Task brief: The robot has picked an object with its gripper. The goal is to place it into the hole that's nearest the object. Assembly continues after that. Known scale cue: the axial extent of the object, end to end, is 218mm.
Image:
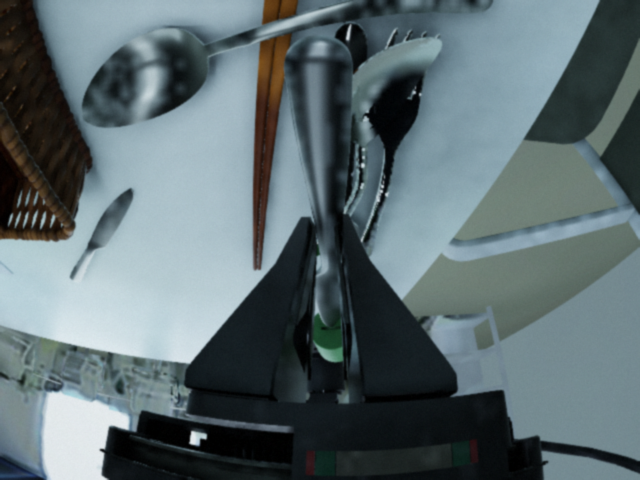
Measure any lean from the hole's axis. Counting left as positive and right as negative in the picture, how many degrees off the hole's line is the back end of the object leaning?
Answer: -3°
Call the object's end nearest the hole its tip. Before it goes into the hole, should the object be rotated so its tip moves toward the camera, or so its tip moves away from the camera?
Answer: It should be rotated so its tip moves toward the camera.
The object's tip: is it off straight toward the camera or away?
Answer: Away, by 3°.
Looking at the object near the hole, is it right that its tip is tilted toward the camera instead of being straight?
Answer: No
